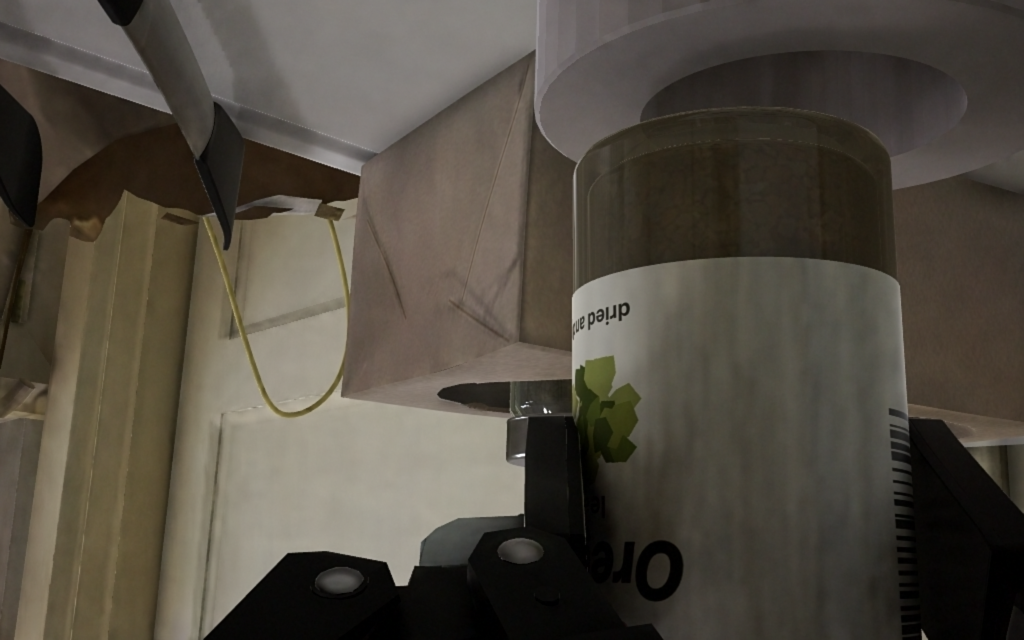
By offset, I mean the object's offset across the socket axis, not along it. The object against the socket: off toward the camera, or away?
toward the camera
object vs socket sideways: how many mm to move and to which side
10.4 mm, right
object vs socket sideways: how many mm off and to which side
10.4 mm, left
